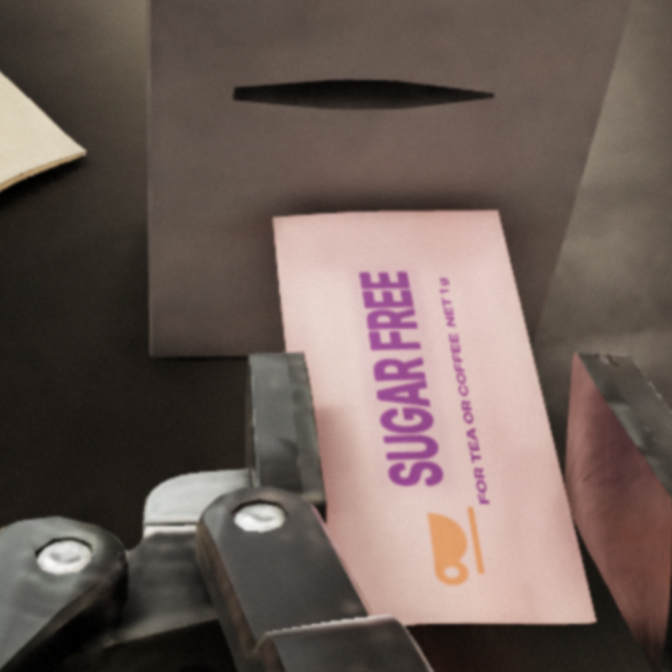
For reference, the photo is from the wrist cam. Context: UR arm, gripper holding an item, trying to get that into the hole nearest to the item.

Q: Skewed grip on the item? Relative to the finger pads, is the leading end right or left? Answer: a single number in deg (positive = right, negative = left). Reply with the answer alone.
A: -2
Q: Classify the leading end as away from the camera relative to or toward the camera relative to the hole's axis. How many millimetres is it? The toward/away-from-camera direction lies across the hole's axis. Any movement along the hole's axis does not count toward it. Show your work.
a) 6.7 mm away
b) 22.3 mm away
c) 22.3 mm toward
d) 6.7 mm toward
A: Leading end at (385, 212), hole at (364, 95)
Gap along the axis ≈ 2.1 mm
Pushed straight in, it lands at (383, 202)
Its miss has a component of 108.8 px away from the camera
Scale that way ≈ 4.87 px/mm
Offset = 108.8 / 4.87 = 22.3 mm
Answer: b
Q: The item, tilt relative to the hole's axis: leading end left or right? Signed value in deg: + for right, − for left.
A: 2
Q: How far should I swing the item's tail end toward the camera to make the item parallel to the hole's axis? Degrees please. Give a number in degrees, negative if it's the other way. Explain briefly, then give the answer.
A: Leading end at (385, 212)
50 mm back along its center line: (437, 528)
If it were straight, that would be at (445, 498)
The difference has a component of 32.4 px away from the camera
At about 4.38 px/mm, that's 32.4 / 4.38 = 7.4 mm
Its tail end leans asin(7.4 / 50) = 9° that way, so its leading end points toward the camera
Answer: 9
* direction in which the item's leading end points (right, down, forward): [-0.04, -0.74, 0.67]
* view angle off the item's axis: 54°
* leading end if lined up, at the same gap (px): (366, 104)
